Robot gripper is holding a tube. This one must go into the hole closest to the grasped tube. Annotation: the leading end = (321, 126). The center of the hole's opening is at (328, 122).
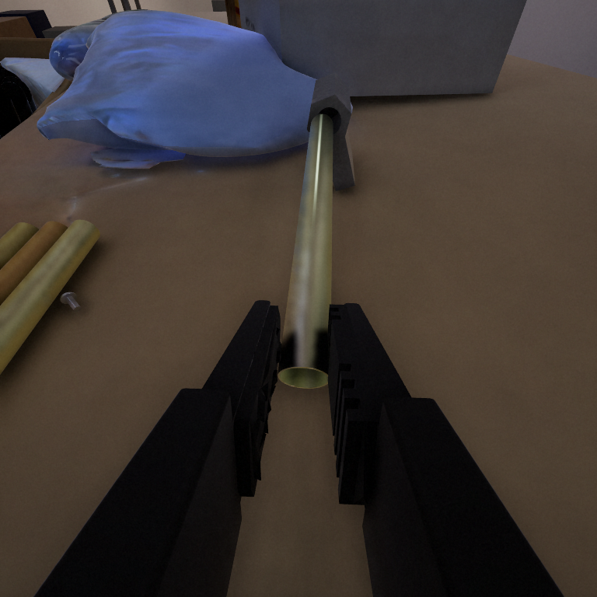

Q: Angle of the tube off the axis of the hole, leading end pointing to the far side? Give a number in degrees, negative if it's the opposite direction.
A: -3
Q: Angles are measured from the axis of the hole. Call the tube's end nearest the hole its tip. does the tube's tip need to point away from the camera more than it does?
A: yes
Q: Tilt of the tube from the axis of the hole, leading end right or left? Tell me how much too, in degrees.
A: 0°
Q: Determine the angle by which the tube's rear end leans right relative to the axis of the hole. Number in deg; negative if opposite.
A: 0
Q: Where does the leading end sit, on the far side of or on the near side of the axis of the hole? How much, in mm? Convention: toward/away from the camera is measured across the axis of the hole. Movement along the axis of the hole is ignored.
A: Far side, 1.7 mm
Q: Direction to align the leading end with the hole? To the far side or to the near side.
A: Near side
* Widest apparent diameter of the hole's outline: 29 px
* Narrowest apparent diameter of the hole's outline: 25 px
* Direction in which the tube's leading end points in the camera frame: [0.08, -0.78, 0.62]
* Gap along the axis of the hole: 2.3 mm
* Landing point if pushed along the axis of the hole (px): (321, 125)
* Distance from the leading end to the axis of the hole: 4.0 mm
